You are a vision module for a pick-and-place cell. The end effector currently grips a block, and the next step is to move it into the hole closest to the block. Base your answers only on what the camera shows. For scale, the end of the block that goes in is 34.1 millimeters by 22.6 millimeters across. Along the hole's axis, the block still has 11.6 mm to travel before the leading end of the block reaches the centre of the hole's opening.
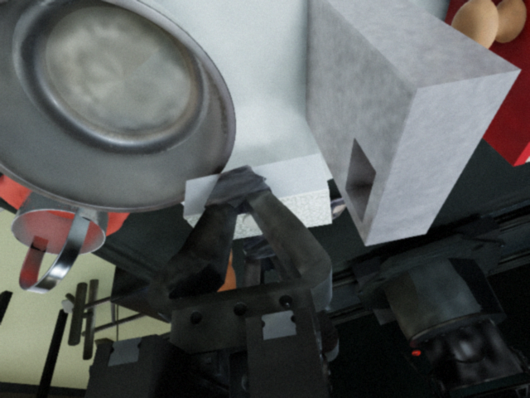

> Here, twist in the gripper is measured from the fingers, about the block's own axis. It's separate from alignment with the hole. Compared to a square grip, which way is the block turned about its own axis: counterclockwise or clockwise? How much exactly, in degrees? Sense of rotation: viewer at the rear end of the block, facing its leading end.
7° clockwise

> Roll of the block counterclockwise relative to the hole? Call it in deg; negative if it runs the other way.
-7

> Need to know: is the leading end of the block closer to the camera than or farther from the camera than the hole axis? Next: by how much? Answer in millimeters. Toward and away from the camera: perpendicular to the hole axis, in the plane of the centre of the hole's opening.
15 mm farther

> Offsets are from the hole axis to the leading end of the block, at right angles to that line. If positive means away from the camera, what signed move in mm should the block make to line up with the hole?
-15 mm

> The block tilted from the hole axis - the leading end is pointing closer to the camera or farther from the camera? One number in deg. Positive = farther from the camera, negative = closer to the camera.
-11

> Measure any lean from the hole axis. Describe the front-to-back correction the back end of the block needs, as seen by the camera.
Leaning toward the camera

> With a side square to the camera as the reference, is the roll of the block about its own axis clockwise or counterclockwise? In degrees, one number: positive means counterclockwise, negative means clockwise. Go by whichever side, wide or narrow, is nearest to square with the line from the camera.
34

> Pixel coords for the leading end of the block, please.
(326, 189)

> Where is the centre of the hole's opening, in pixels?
(358, 181)

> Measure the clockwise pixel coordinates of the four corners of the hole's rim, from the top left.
(354, 136), (376, 172), (362, 223), (345, 189)

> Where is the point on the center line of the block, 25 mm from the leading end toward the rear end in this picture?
(279, 199)

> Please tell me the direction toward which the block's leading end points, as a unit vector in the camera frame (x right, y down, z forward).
[0.97, -0.19, -0.14]

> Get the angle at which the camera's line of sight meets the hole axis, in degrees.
69

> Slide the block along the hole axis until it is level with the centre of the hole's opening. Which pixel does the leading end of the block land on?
(347, 185)

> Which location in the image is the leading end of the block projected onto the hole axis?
(334, 186)

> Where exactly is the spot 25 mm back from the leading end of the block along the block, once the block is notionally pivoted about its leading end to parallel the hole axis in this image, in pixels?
(279, 198)
